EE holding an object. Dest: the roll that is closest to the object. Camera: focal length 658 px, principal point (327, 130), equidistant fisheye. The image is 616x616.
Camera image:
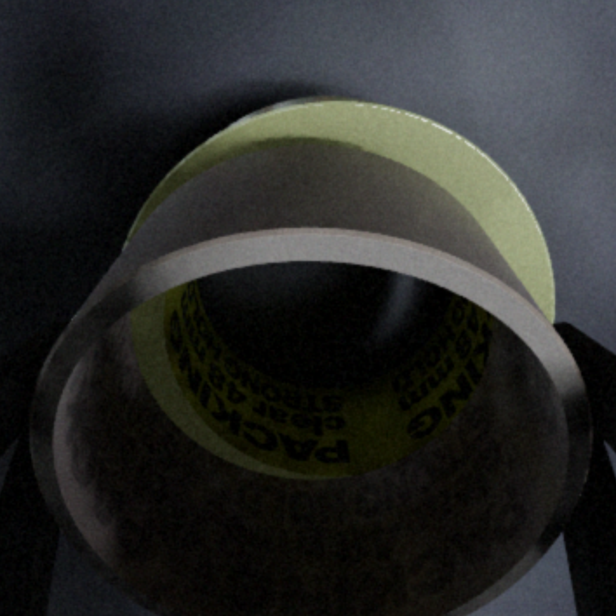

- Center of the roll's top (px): (338, 332)
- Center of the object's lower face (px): (311, 342)
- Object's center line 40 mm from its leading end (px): (310, 465)
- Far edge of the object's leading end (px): (332, 490)
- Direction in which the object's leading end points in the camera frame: [-0.02, -0.19, 0.98]
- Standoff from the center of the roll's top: 6.5 mm
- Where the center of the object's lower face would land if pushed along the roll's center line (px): (310, 331)

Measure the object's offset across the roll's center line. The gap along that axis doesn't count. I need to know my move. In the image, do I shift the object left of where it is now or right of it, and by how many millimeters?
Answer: Right of it, 5.9 mm

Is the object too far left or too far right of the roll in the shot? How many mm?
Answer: Left, 5.9 mm

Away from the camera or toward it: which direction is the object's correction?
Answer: Away from the camera.

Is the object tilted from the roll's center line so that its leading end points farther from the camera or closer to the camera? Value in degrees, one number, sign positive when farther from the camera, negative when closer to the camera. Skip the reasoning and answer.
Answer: -6

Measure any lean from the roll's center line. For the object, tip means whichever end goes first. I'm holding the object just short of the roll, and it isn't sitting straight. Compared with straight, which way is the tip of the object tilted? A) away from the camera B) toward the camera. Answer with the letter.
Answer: B
